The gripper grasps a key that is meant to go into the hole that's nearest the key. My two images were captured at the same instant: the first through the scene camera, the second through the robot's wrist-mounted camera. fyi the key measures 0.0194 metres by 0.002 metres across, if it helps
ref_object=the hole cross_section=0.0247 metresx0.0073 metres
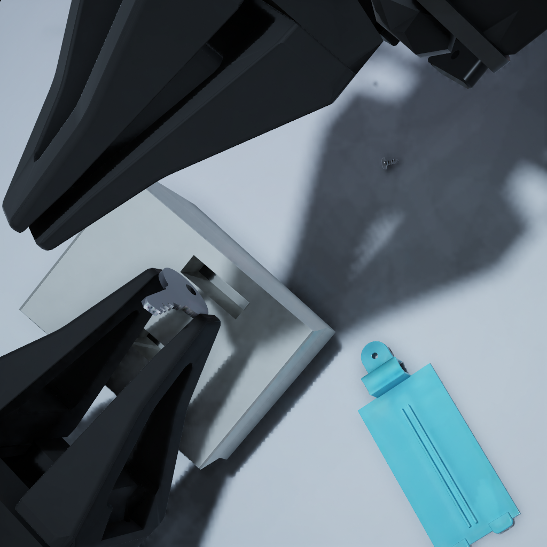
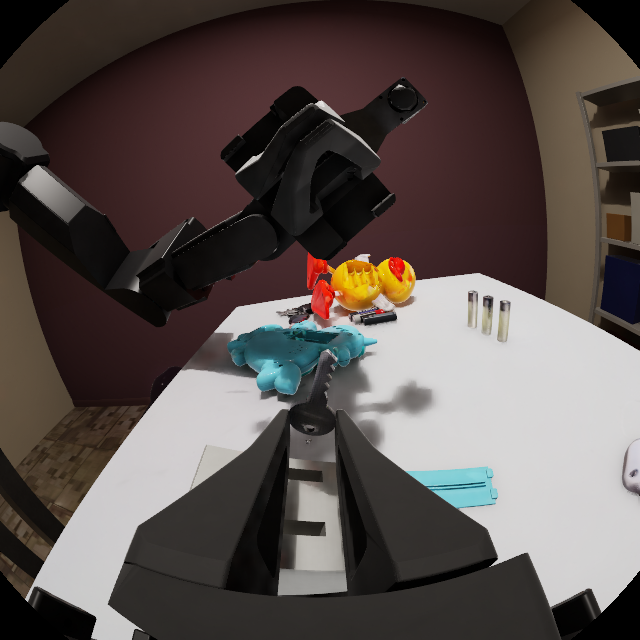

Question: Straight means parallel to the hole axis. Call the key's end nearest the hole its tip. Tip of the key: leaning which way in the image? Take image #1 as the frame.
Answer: Right
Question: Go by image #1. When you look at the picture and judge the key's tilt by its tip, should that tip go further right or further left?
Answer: The tip should go further left.
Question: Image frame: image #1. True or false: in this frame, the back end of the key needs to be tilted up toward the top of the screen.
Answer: True
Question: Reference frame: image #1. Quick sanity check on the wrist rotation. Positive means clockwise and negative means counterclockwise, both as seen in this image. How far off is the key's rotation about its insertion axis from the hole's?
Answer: 9°
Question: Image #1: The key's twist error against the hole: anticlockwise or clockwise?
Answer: The twist error is clockwise.
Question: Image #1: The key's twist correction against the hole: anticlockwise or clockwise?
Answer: The twist correction is anticlockwise.
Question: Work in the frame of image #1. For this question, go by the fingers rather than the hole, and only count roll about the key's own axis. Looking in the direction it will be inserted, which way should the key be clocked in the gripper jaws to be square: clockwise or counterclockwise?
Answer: Counterclockwise
